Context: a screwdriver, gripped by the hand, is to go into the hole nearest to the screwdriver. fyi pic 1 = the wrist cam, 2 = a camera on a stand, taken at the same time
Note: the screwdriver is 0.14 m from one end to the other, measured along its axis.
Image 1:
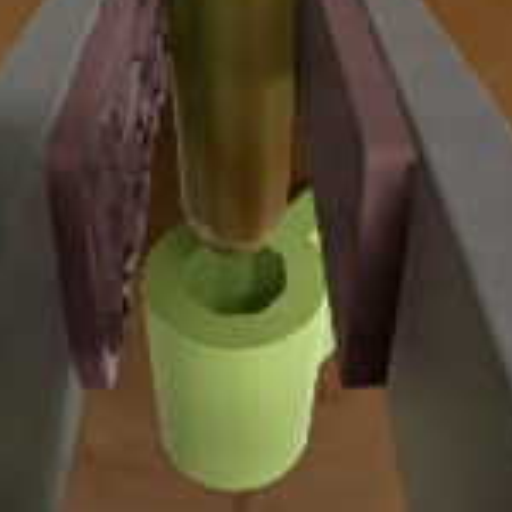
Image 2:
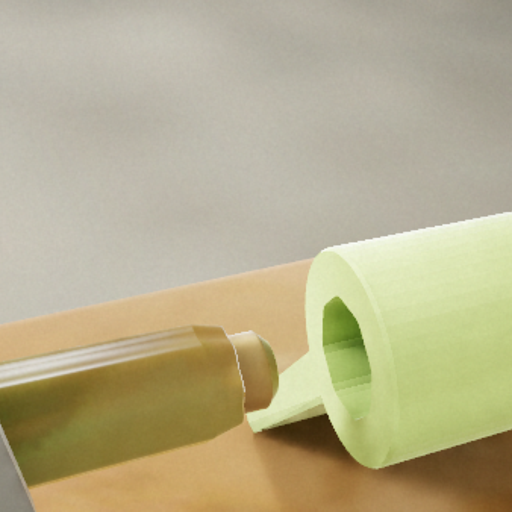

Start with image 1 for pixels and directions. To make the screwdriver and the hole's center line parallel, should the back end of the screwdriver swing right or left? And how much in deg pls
right, 1 deg

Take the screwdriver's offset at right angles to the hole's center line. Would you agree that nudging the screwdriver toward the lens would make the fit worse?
Yes

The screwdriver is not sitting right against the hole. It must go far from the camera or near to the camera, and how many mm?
Far from the camera, by 2 mm.

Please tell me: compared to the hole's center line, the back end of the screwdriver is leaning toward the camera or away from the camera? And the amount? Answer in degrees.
toward, 1 deg

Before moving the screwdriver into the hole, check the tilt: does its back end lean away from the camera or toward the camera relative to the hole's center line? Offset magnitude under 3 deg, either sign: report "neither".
neither
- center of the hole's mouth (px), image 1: x=235, y=274
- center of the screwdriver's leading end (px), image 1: x=235, y=237
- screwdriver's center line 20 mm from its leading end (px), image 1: x=233, y=137
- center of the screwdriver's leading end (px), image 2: x=269, y=367
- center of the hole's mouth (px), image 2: x=345, y=358
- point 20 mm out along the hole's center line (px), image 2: x=199, y=394
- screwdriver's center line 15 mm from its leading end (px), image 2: x=153, y=393
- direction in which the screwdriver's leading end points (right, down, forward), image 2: [0.89, -0.14, 0.43]
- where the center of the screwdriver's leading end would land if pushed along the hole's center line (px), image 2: x=346, y=348
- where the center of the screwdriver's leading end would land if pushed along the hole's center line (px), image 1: x=235, y=282

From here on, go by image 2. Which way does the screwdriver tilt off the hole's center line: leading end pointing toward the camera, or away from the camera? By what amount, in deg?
away, 1 deg

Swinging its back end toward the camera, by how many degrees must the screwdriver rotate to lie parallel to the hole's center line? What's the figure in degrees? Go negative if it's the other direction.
-1
